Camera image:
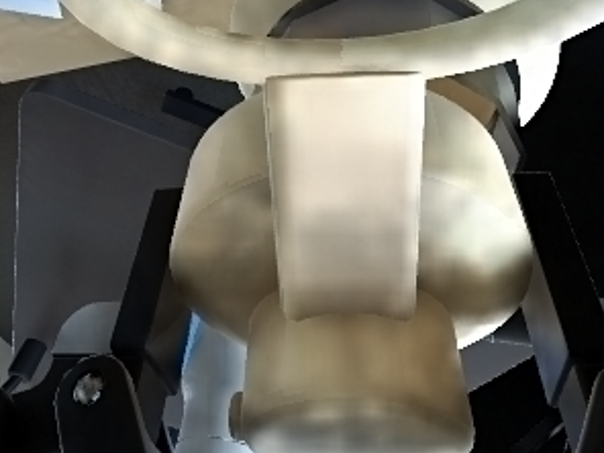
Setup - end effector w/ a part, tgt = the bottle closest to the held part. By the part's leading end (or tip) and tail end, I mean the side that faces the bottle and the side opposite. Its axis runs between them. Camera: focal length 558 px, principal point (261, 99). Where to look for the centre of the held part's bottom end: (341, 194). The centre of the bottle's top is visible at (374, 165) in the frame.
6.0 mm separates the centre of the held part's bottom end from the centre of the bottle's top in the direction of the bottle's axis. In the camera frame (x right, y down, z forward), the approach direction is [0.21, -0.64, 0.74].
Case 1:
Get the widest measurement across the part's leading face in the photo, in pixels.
314 px
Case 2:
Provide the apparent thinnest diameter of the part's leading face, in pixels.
207 px
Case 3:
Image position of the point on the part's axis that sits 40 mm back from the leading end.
(348, 371)
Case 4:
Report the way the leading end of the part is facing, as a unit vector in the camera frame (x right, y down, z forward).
[0.08, -0.64, 0.76]
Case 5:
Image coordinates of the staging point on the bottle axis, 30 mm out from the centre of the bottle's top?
(365, 280)
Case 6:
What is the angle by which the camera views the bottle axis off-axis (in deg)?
46 degrees
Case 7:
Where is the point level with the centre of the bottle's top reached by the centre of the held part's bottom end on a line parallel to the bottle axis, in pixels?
(343, 175)
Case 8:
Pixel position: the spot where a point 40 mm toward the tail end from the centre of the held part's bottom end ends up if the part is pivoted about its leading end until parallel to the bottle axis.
(317, 368)
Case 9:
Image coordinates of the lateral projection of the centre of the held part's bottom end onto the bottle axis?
(372, 185)
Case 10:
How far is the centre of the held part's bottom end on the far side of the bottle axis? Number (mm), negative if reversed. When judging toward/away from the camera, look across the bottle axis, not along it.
4.5
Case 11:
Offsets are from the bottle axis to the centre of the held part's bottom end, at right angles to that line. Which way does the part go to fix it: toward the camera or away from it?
Toward the camera, 4.5 mm.
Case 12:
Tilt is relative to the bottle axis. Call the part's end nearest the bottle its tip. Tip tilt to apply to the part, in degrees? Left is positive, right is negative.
-8°
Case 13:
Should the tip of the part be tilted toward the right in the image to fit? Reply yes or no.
yes
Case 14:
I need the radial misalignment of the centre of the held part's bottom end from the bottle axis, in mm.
8.1 mm
